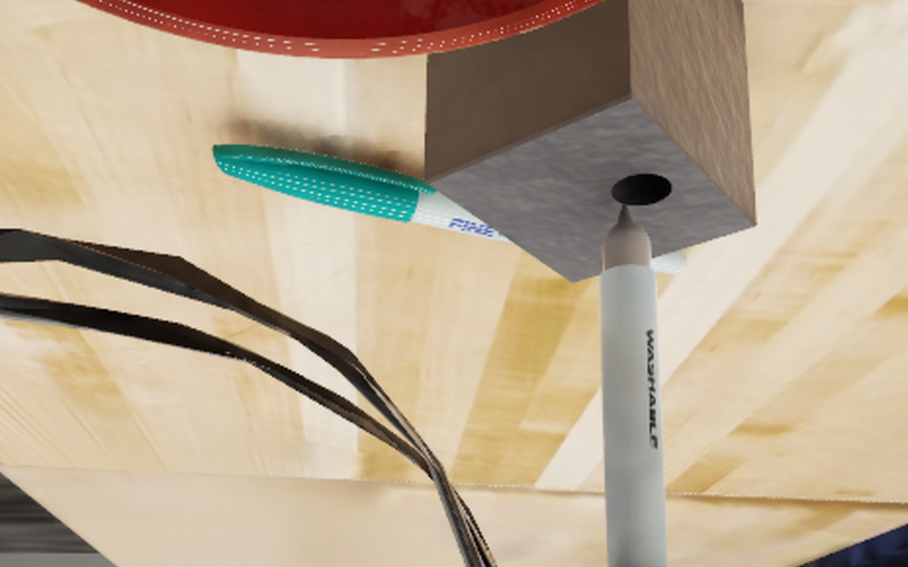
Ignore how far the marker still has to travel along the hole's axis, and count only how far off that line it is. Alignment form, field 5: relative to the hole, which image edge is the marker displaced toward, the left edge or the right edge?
Left edge
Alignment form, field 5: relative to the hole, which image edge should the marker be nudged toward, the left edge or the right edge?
Right edge
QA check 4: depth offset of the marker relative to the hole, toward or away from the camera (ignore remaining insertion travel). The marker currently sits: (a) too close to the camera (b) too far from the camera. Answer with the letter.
b
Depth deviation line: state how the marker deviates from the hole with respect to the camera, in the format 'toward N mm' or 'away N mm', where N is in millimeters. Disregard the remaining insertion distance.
away 2.0 mm
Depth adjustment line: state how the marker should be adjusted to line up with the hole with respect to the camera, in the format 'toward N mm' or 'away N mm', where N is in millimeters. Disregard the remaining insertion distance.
toward 2.0 mm
